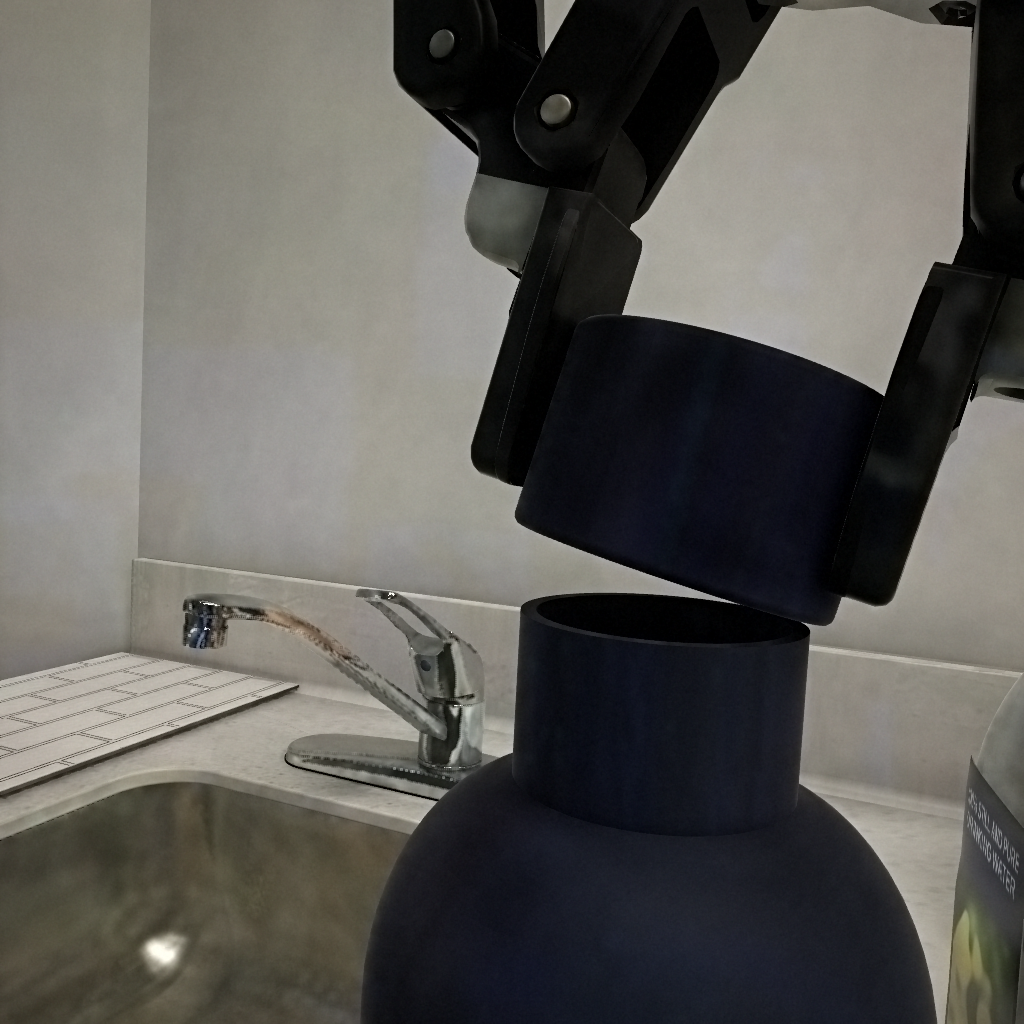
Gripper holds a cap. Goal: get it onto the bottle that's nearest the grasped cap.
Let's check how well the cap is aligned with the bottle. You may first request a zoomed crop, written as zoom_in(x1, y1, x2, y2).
zoom_in(330, 140, 950, 760)
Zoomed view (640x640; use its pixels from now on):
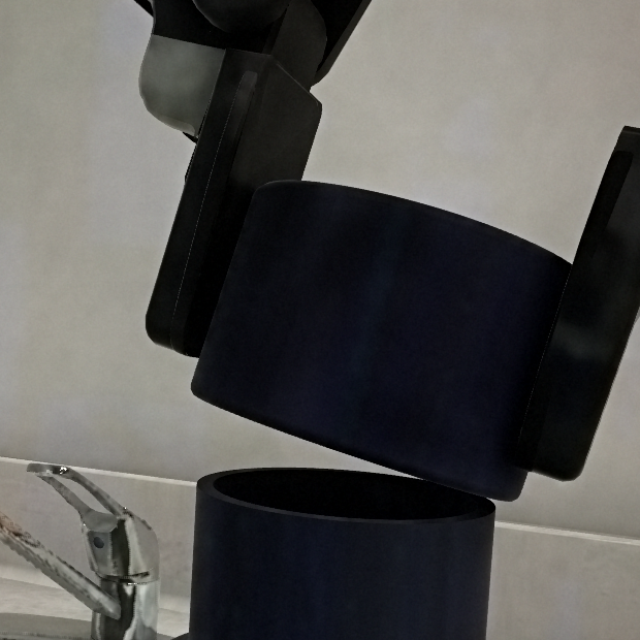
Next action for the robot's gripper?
Tilt the cap's tail end 15° left and 5° closer to the camera, pivoting on its bottom. Move the cap 1.8 mm closer to the camera. Then guide it straight on.
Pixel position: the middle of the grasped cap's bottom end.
(347, 446)
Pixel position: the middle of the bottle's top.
(342, 491)
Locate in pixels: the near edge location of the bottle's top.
(340, 521)
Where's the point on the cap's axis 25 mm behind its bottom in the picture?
(411, 256)
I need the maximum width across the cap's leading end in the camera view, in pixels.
347 px
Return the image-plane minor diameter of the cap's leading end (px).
15 px
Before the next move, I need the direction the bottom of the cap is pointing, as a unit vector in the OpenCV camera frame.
[-0.31, 0.95, 0.03]
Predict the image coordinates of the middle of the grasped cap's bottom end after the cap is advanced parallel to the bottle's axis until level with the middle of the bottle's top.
(344, 489)
